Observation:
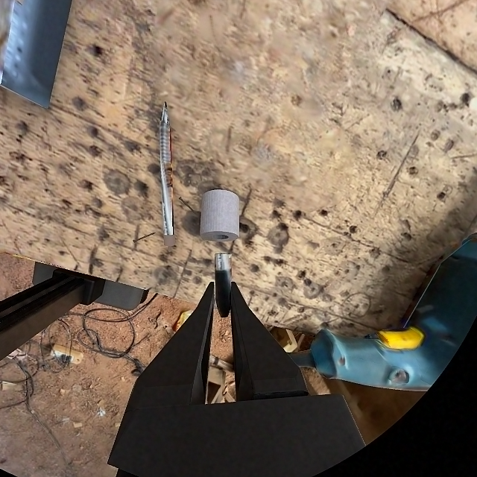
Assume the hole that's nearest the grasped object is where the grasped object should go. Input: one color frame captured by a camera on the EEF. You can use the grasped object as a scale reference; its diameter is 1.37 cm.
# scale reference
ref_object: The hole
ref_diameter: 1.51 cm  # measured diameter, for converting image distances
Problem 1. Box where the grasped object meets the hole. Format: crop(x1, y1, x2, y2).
crop(170, 210, 290, 330)
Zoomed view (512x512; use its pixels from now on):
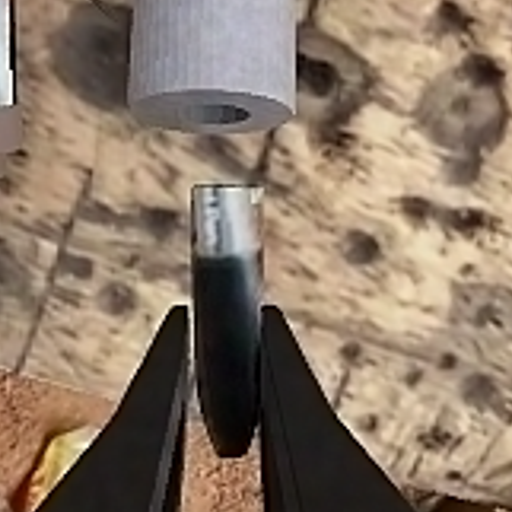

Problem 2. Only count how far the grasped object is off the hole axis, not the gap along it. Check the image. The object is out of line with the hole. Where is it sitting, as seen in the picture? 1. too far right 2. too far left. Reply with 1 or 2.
1

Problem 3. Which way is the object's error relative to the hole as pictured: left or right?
Right

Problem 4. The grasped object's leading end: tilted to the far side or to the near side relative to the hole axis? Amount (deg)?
near side, 11.5°

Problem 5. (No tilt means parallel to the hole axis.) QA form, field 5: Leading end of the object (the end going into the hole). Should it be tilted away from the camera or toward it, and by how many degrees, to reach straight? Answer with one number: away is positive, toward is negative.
11.5°

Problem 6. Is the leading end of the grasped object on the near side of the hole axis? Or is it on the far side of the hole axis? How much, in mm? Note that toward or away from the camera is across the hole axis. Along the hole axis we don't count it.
Unclear from this view: somewhere between 8.0 mm to the near side and 2.0 mm to the far side. A closer look or another angle would help.

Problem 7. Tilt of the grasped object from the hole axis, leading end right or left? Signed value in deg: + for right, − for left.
-1.2
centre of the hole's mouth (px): (212, 114)
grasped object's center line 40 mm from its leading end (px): (227, 405)
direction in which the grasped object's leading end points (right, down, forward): [0.00, -1.00, 0.07]
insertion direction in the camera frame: [0.00, -0.96, 0.26]
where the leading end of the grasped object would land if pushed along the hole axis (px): (229, 110)
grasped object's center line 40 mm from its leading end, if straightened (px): (223, 416)
